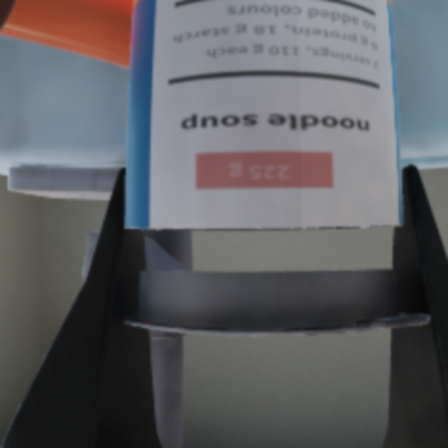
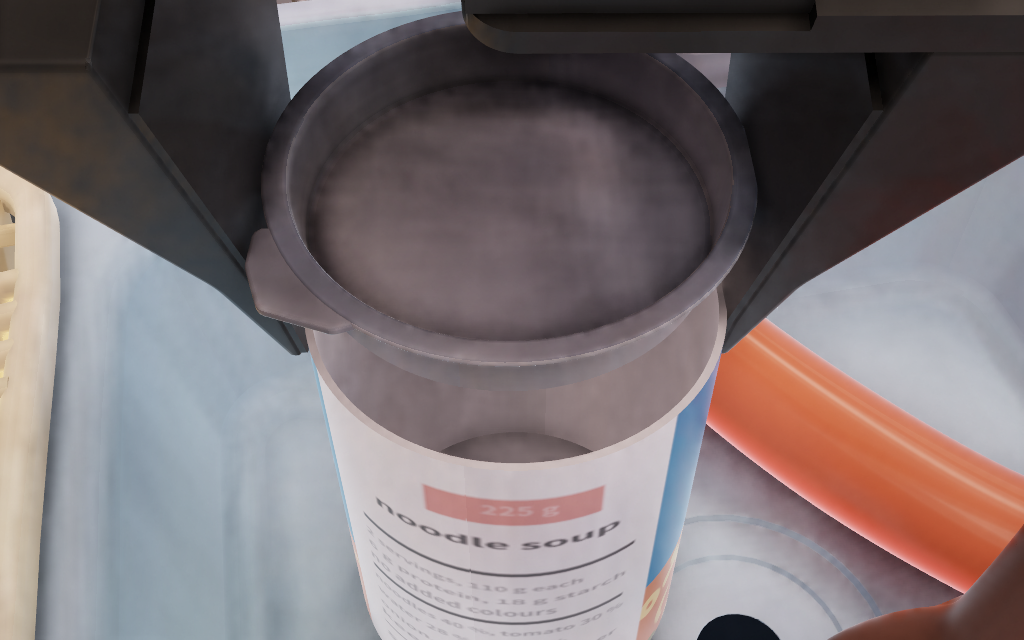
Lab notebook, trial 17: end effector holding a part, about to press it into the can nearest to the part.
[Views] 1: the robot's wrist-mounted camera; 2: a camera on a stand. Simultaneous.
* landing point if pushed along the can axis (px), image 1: [267, 229]
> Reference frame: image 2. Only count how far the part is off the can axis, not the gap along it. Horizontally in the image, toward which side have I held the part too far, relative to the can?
The left.
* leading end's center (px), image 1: [268, 273]
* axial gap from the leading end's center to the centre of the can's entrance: 10.4 mm
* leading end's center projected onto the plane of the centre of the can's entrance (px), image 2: [510, 269]
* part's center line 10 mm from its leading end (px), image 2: [509, 169]
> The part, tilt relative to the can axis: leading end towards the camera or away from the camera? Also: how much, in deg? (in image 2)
5° away
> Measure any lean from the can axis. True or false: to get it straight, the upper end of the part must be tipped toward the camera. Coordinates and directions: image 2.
False
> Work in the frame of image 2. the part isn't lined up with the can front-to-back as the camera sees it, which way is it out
back, away from the camera
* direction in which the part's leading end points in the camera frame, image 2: [0.00, 0.60, 0.80]
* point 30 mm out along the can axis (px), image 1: [266, 359]
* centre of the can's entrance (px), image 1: [264, 229]
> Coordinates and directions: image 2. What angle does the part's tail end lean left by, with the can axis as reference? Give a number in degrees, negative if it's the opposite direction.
0
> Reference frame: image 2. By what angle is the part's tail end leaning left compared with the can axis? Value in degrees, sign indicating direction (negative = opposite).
0
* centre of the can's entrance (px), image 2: [515, 294]
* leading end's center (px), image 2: [509, 218]
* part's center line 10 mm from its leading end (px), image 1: [269, 315]
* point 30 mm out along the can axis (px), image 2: [515, 131]
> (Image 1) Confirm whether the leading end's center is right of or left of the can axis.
right
